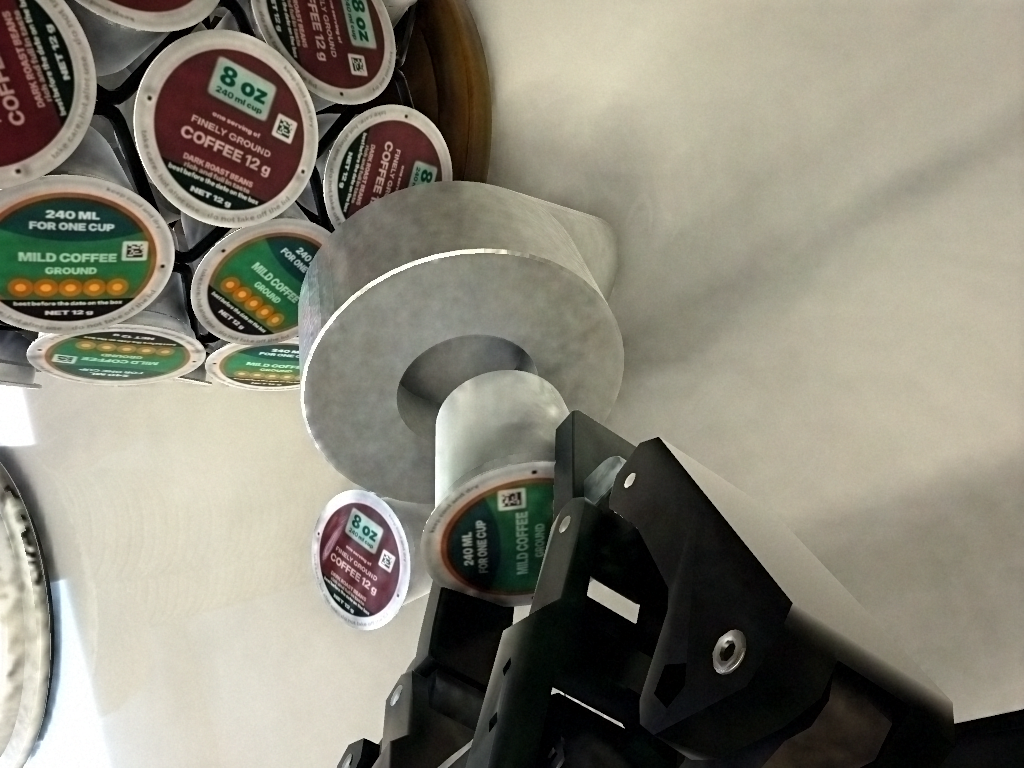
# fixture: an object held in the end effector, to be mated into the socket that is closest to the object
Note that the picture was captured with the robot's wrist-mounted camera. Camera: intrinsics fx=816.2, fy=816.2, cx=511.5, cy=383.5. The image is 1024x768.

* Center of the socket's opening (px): (468, 393)
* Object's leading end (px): (500, 417)
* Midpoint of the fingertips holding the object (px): (537, 503)
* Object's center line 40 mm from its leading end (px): (524, 526)
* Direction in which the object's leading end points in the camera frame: [-0.16, -0.62, 0.77]
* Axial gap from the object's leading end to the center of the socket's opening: 13 mm
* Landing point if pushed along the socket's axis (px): (490, 387)
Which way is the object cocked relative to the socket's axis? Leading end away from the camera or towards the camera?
Away
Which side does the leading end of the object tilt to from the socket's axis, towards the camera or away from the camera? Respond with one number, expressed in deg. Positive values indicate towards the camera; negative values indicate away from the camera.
-2
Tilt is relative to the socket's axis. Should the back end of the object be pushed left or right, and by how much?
Right, 3°
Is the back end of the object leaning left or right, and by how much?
Left, 3°
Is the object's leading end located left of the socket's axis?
No
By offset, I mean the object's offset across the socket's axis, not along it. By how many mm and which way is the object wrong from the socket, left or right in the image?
7 mm right
